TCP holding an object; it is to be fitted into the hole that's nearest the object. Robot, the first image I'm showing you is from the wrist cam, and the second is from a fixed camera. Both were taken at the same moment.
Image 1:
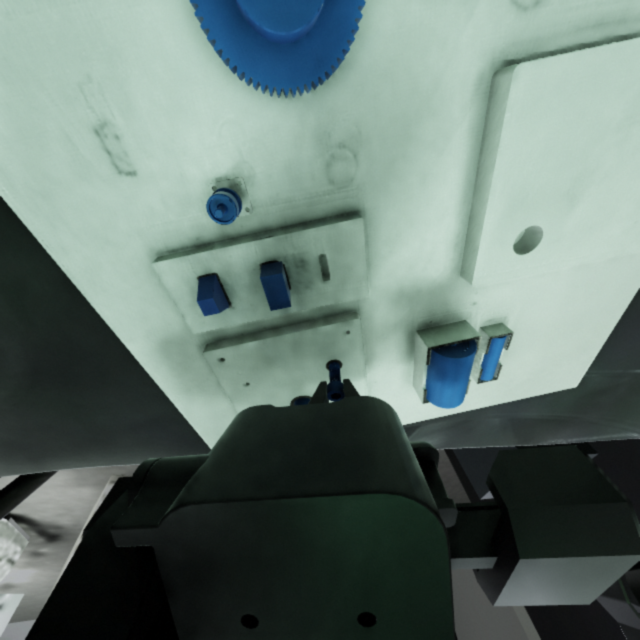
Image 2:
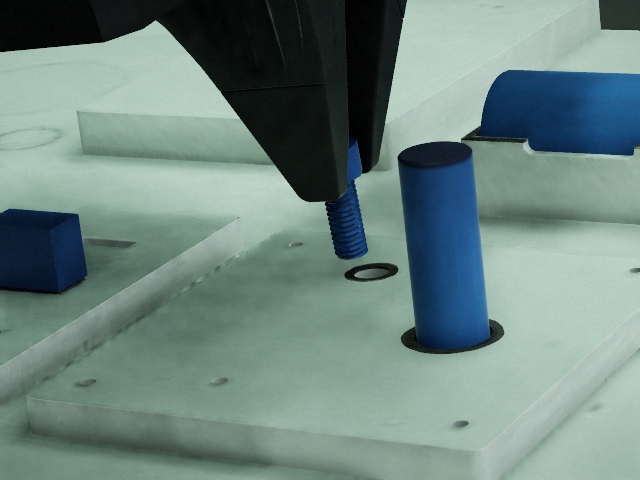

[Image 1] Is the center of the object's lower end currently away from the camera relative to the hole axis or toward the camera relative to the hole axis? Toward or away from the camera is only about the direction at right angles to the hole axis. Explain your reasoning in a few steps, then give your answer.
Image 1: leading end at [334, 365], hole at [334, 365]
Image 2: leading end at [351, 252], hole at [371, 271]
Let g be the gap along the axis, d the offset away from image 1's camera, and s the offset to the right in image 1
s ≈ 0.1 mm
In image 1 it looks 0.0 mm out along the axis: 0.72 g + 0.69 d = 0.0
In image 2 it looks 5.1 mm out along the axis: 0.94 g - 0.16 d + 0.29 s = 5.1
Solving: g = 4.6 mm, d = -4.8 mm
=> toward
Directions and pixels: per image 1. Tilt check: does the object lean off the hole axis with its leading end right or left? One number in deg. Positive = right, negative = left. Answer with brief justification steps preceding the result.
Leading end at [334, 365]
20 mm back along its center line: [335, 386]
If it were straight, that would be at [339, 386]
The difference has a component of 3.8 px left
At about 1.47 px/mm, that's 3.8 / 1.47 = 2.6 mm
Its tail end leans asin(2.6 / 20) = 7° that way, so its leading end points right
=> 7
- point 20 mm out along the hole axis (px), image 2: [362, 191]
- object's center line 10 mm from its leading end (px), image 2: [344, 214]
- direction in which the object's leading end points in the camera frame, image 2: [0.18, 0.89, 0.41]
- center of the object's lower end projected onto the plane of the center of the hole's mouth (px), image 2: [353, 270]
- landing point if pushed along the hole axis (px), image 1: [333, 361]
